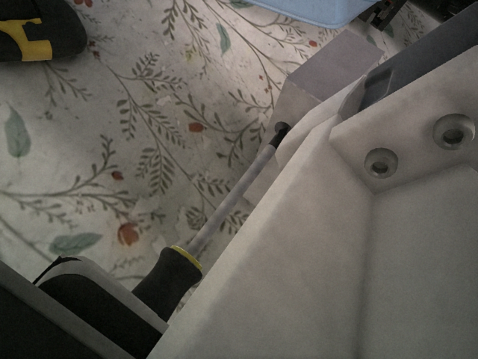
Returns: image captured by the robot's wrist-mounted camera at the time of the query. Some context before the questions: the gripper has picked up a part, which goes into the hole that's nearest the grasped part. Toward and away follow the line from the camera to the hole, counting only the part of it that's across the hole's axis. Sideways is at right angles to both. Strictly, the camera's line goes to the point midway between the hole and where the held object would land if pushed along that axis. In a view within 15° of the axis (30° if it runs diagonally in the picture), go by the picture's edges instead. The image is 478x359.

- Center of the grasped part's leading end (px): (287, 127)
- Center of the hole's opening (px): (283, 130)
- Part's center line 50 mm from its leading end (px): (227, 205)
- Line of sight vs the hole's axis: 46.6°
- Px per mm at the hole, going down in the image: 2.0
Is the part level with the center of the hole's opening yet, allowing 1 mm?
Yes
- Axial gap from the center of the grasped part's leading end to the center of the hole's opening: 0.9 mm
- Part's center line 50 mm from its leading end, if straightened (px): (222, 191)
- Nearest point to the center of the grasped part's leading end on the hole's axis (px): (282, 131)
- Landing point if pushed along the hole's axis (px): (288, 126)
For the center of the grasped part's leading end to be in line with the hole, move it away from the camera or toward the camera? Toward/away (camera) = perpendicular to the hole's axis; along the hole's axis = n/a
Away
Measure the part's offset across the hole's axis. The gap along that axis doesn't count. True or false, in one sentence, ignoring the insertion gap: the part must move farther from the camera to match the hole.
True, it must move farther from the camera.
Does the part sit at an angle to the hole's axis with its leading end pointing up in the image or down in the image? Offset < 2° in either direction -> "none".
Up
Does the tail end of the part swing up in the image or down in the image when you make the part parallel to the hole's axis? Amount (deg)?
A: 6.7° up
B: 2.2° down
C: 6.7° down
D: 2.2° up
A
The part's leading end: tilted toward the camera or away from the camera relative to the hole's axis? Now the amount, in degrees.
Toward, 7.6°
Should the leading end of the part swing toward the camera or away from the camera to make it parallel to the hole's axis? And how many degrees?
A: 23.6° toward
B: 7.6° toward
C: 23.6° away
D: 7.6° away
D
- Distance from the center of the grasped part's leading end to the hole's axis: 4.1 mm
